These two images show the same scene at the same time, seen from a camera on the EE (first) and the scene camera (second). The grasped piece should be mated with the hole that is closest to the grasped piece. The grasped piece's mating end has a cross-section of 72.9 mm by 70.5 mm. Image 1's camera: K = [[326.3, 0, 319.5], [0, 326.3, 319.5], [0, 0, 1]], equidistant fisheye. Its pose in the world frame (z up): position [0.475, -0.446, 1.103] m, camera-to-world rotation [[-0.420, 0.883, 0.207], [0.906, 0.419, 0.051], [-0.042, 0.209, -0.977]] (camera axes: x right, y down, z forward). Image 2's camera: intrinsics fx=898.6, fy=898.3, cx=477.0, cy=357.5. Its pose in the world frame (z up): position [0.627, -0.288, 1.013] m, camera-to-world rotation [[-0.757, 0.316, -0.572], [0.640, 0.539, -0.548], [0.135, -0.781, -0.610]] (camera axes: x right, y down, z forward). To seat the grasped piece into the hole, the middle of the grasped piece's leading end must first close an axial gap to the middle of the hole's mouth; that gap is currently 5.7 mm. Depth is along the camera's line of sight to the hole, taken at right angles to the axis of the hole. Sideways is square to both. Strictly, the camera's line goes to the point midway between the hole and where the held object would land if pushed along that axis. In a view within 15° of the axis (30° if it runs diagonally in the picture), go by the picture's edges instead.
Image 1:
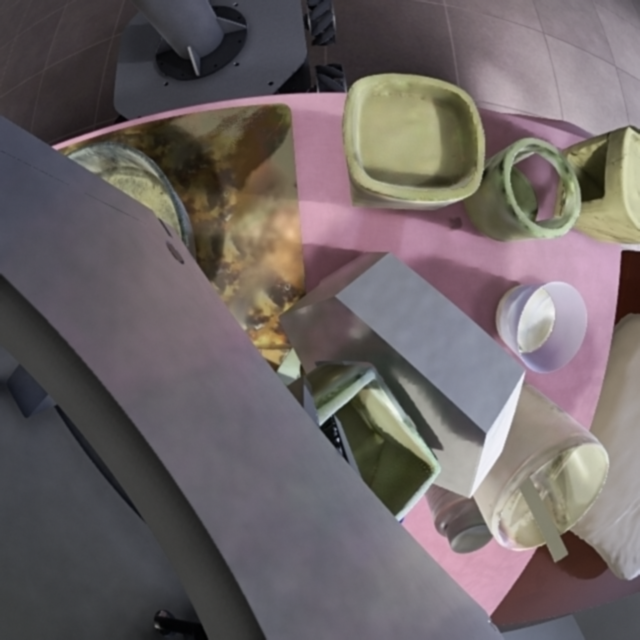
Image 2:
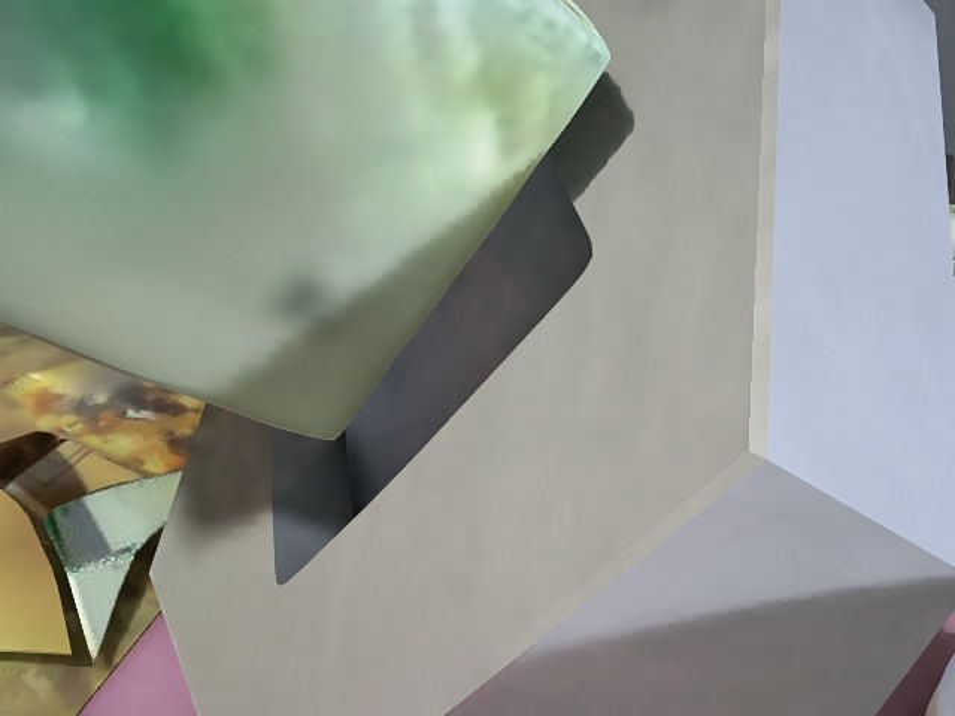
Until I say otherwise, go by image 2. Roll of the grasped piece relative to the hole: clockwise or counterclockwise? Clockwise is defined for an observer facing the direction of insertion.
Counterclockwise
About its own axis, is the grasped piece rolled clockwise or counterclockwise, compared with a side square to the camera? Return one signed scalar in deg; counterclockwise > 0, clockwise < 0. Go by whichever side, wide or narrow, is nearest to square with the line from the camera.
-17
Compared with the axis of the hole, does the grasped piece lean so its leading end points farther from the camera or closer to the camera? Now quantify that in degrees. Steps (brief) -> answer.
Leading end at x=429, y=165
30 mm back along its center line: x=258, y=67
If it were straight, that would be at x=264, y=59
The difference has a component of 2.3 px farther from the camera
At about 1.44 px/mm, that's 2.3 / 1.44 = 1.6 mm
Its back end leans asin(1.6 / 30) = 3° that way, so its leading end points closer to the camera
So: 3° closer
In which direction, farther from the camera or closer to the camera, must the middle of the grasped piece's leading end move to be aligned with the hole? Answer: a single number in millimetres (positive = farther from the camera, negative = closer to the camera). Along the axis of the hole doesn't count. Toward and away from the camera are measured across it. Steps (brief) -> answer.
Image 2: leading end at x=429, y=165, hole at x=388, y=291
Image 1: leading end at x=378, y=412, hole at x=371, y=409
Let g be the gap along the axis, d the offset away from image 2's camera, and s the offset downward in image 2
s ≈ -21.1 mm
In image 2 it looks 3.8 mm out along the axis: 0.91 g + 0.41 d + 0.03 s = 3.8
In image 1 it looks 3.9 mm across the axis (right is positive): -1.0 d - 0.1 s = 3.9
Solving: g = 5.7 mm, d = -1.8 mm
So: 1.8
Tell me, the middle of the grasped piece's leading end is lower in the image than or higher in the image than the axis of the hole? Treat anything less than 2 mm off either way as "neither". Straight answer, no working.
Higher
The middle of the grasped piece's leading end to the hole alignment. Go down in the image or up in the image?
Down
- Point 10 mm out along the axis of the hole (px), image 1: x=360, y=420
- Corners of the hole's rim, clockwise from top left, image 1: x=311, y=359, x=372, y=361, x=440, y=463, x=371, y=438
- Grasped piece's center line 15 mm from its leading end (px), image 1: x=357, y=430
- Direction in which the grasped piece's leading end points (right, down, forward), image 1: [0.75, -0.57, 0.33]
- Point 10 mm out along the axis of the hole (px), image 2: x=338, y=264
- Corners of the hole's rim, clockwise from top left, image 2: x=488, y=28, x=603, y=266, x=270, y=603, x=271, y=304
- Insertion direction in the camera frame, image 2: [0.76, 0.40, 0.52]
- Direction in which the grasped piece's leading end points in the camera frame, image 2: [0.80, 0.38, 0.47]
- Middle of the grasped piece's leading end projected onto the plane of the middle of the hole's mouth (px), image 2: x=456, y=183
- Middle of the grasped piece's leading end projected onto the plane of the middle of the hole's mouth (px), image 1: x=384, y=405
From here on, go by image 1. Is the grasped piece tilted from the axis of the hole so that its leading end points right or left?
Right
